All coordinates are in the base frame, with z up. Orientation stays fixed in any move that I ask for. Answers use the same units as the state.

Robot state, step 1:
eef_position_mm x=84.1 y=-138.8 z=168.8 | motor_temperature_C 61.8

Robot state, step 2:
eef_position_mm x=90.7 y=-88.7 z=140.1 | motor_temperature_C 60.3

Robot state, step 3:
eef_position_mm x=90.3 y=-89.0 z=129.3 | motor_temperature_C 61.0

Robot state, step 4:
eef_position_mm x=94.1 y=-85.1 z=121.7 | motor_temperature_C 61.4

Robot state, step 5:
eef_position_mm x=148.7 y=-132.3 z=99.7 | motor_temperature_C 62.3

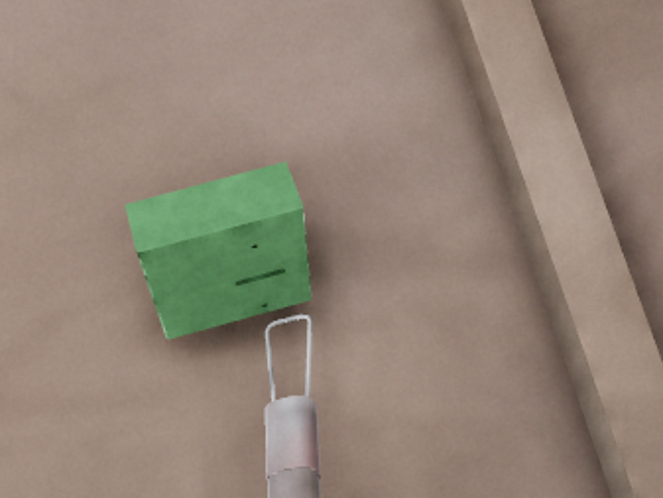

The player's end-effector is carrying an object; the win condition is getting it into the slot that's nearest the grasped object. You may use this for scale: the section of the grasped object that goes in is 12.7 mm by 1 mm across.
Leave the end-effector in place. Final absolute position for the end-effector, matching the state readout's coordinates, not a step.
x=148.7 y=-132.3 z=99.7
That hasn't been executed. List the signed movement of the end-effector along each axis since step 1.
x=64.6 y=6.5 z=-69.1
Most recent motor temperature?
62.3 C
